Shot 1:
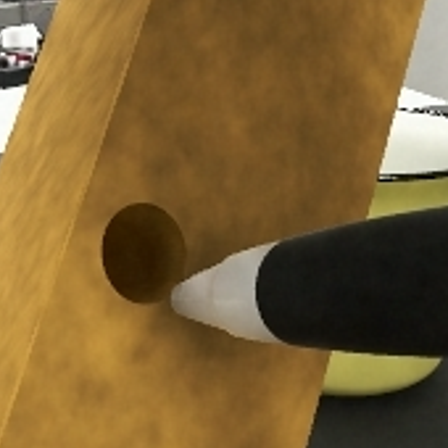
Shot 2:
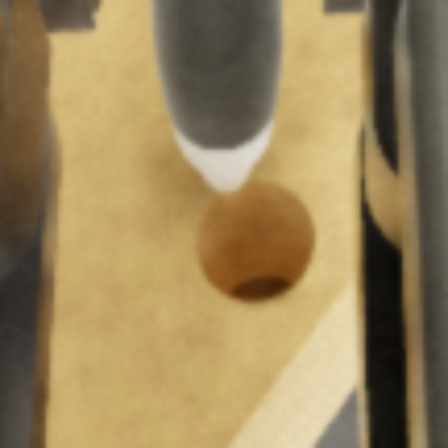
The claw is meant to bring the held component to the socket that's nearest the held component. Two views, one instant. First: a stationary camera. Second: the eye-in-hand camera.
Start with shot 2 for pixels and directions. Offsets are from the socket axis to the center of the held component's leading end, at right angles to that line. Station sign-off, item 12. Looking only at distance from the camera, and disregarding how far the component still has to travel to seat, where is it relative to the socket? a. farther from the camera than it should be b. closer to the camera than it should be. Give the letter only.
a
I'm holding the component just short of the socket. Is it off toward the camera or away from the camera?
It's off away from the camera.
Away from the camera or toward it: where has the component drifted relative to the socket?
Away from it
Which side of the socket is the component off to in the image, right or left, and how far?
Left, 2.2 mm
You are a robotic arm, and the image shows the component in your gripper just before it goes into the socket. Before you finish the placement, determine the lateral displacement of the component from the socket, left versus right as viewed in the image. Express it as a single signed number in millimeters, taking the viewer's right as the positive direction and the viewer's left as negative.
-2.2 mm
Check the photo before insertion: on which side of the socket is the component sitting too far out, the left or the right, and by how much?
The left, 2.2 mm
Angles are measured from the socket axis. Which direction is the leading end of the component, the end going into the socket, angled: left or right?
left
